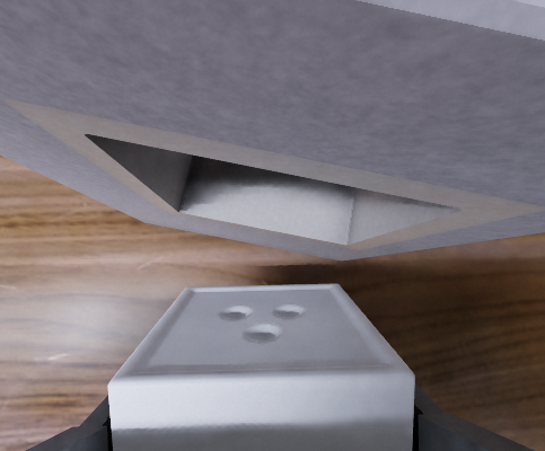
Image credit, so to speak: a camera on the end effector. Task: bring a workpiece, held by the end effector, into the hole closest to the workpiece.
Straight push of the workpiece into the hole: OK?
Not yet. Tilt the workpiece's tail end 11.6° to the left and 16.2° toward the viewer, pivoting on its leading end. Move the workpiece 3.7 mm to the left and 8.9 mm toward the viewer. Then guide it straight in.
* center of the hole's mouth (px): (267, 211)
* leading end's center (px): (262, 315)
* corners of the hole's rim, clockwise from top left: (81, 132), (465, 209), (346, 245), (178, 212)
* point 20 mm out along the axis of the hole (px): (250, 296)
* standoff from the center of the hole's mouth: 24.7 mm
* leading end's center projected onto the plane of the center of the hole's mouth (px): (280, 221)
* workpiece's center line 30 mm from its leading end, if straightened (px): (238, 445)
